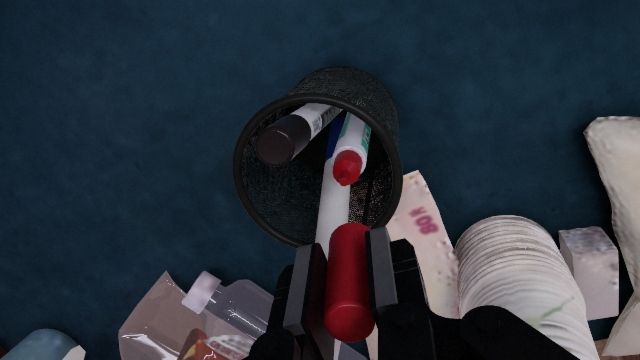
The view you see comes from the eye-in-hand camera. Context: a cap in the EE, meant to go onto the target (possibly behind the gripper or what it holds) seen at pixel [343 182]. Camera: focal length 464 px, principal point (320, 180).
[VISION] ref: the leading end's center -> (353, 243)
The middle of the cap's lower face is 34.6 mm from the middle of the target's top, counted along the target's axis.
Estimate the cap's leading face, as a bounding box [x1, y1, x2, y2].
[329, 222, 377, 264]
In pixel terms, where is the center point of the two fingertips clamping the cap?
(350, 272)
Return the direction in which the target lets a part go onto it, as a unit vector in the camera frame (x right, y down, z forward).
[0.18, -0.40, 0.90]
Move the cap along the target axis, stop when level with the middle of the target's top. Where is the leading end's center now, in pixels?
(362, 201)
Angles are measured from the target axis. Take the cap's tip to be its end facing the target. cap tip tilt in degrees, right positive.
-4
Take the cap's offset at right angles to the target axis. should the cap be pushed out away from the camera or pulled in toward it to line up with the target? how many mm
pulled in toward the camera, 6.3 mm
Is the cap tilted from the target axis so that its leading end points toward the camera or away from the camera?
away
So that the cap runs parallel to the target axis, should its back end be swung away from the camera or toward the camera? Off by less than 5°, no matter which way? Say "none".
none
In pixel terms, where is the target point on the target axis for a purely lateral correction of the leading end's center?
(330, 221)
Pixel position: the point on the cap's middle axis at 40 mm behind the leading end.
(349, 315)
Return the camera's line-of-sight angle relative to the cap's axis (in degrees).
31°
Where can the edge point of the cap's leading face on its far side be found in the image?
(347, 263)
